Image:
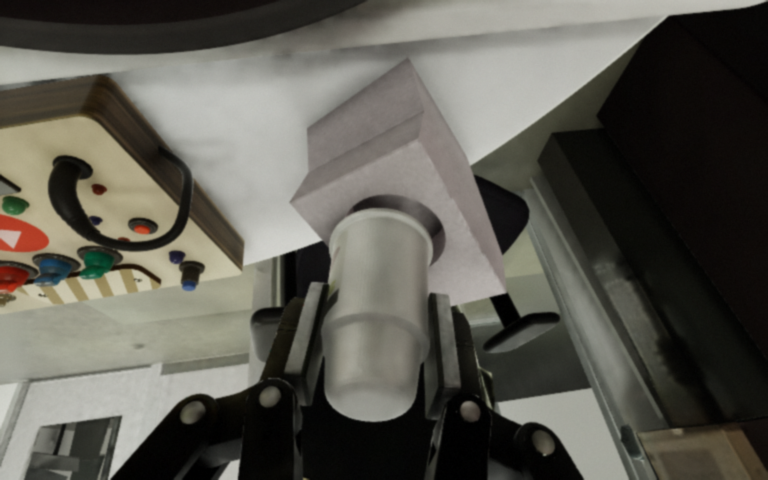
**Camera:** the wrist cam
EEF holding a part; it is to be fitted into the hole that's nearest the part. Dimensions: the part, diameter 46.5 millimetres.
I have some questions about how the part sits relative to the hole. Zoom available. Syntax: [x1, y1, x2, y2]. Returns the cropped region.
[240, 150, 560, 470]
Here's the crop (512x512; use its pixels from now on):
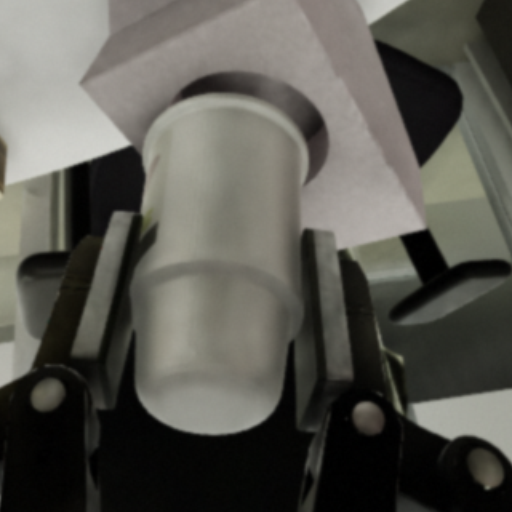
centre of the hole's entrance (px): x=244, y=141
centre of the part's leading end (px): x=225, y=159
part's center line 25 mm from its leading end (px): x=220, y=225
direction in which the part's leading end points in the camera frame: [0.04, -0.64, 0.77]
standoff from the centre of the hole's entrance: 6.2 mm
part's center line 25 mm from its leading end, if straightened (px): x=208, y=226
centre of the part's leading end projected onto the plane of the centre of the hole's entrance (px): x=229, y=145

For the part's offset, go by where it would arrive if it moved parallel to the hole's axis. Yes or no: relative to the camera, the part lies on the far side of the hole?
Yes

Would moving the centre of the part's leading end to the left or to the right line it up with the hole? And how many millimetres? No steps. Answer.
right, 4.1 mm

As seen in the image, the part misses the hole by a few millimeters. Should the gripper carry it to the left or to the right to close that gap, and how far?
To the right, 4.1 mm

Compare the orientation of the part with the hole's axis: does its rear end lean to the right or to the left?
right

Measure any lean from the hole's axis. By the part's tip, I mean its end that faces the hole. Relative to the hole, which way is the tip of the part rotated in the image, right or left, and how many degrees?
Left, 7 degrees

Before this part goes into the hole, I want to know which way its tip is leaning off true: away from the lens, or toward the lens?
Away from the lens

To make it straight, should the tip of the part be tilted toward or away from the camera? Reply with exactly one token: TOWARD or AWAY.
TOWARD
